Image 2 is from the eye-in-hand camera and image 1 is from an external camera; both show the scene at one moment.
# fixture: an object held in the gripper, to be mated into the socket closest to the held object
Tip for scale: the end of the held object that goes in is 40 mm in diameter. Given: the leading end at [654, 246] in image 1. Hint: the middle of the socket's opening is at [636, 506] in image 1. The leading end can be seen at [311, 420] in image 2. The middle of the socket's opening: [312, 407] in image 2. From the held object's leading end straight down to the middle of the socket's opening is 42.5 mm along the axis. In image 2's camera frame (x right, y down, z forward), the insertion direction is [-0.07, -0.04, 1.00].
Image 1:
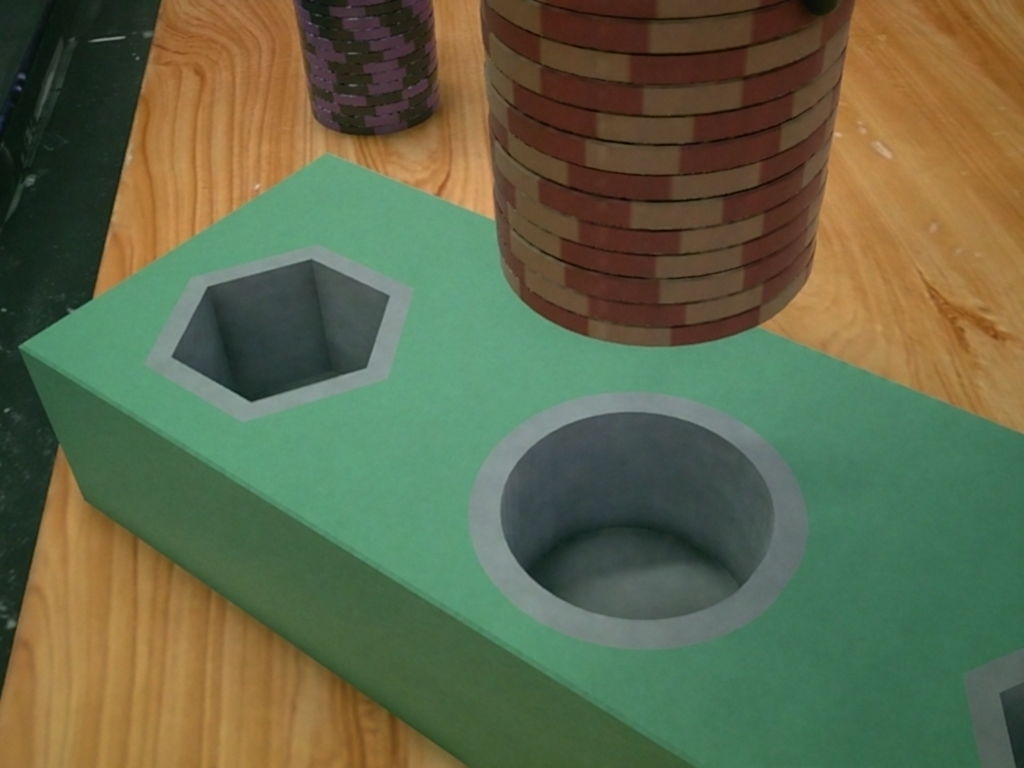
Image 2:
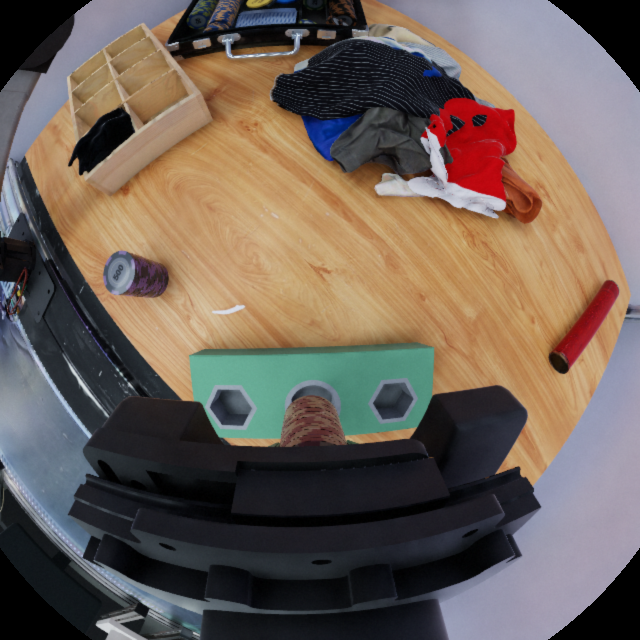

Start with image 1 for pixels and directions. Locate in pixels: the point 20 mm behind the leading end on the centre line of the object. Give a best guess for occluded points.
[659, 104]

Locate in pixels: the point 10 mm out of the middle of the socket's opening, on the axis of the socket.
[639, 459]

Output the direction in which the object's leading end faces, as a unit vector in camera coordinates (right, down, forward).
[0.06, 0.73, 0.68]

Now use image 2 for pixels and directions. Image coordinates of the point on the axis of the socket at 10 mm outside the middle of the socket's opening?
[313, 411]

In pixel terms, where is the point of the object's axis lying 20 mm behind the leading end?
[312, 432]

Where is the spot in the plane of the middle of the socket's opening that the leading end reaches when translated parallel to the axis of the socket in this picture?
[309, 401]

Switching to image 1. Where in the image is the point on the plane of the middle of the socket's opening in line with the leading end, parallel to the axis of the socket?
[639, 474]

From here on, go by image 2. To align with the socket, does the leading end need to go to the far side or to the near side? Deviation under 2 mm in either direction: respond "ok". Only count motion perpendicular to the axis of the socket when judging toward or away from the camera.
far side

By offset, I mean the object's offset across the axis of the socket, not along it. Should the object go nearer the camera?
No

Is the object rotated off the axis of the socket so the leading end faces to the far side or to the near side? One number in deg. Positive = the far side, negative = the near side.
-1.4

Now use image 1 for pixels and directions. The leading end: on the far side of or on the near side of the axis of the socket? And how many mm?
6.4 mm to the far side

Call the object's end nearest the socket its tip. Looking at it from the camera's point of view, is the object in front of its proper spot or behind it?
behind
